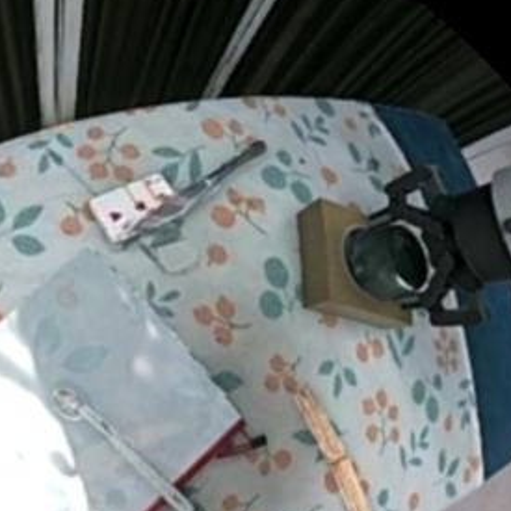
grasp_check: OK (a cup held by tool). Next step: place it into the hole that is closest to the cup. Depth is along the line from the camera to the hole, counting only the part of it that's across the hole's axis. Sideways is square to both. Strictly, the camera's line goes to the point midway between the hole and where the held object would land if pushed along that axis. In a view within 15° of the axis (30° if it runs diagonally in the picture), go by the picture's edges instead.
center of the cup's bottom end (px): (376, 265)
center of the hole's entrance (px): (371, 262)
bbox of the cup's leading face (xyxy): [349, 230, 400, 302]
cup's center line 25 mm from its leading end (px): (392, 261)
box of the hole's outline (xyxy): [343, 227, 396, 298]
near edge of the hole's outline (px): (348, 270)
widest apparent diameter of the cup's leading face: 76 px
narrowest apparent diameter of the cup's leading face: 44 px
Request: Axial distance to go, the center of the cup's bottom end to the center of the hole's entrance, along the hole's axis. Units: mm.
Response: Hard to tell at this size: roughly 0 to 30 mm. A closer look would settle it.
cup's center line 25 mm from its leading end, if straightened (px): (392, 260)
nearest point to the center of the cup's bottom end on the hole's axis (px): (378, 259)
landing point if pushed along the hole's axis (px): (369, 268)
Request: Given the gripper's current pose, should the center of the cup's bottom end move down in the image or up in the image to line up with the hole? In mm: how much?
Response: 5.1 mm up
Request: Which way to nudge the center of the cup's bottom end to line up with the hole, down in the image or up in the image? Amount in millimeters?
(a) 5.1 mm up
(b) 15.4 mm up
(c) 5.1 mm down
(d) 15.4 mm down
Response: a
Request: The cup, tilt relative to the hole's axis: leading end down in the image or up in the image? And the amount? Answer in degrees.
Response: 1 degree up
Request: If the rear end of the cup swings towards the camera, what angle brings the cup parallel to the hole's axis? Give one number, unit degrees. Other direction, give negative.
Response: 2
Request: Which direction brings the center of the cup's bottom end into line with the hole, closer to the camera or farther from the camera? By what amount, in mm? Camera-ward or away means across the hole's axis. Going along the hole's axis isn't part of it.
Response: Unclear from this view: probably between 1.0 mm farther and 15.0 mm farther. A closer look or another angle would help.
